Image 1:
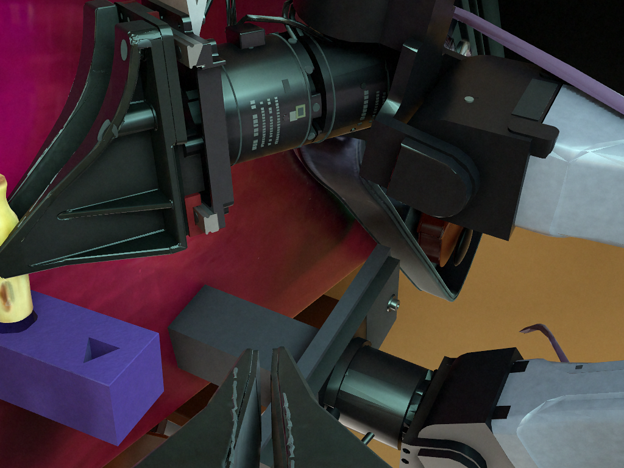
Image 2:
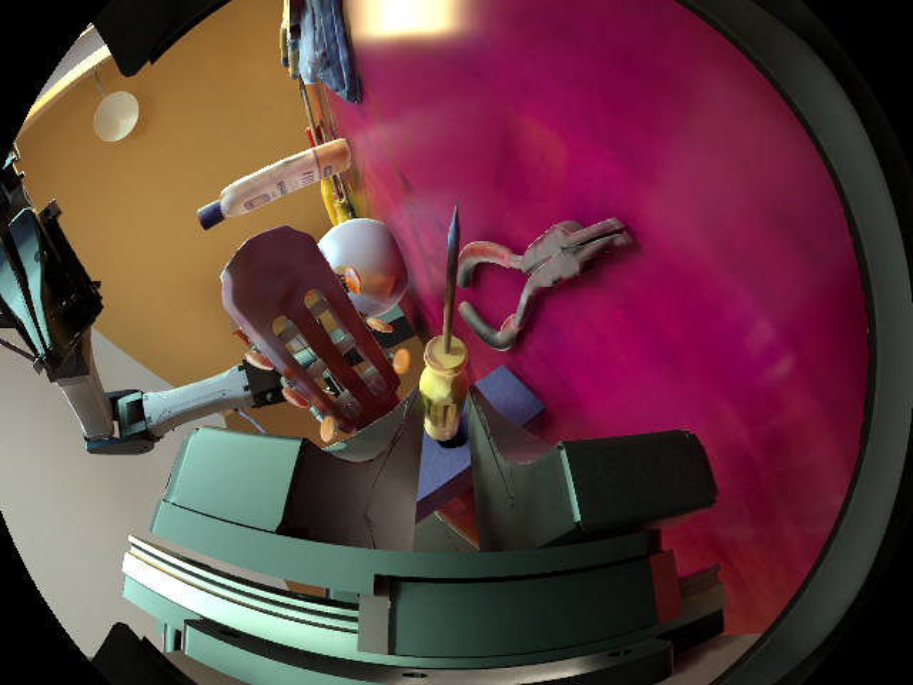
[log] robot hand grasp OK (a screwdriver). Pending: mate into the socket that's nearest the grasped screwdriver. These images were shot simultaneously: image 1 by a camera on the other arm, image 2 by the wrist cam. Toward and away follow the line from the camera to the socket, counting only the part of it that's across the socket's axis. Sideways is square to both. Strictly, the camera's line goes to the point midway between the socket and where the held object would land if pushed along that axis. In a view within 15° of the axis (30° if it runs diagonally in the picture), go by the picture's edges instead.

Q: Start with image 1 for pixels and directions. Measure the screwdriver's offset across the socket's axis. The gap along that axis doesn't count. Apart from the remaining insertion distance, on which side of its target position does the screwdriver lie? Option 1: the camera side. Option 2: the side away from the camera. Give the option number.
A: 1
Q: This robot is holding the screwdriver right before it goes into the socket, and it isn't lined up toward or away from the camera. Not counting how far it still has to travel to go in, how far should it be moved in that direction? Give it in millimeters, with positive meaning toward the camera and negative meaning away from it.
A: -4.7 mm
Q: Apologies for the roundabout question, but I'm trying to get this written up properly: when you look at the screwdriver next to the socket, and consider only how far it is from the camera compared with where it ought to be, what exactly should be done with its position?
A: Move it farther from the camera
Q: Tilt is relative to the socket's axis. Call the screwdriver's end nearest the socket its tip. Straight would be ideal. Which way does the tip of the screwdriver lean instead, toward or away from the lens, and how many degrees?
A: Toward the lens, 8°
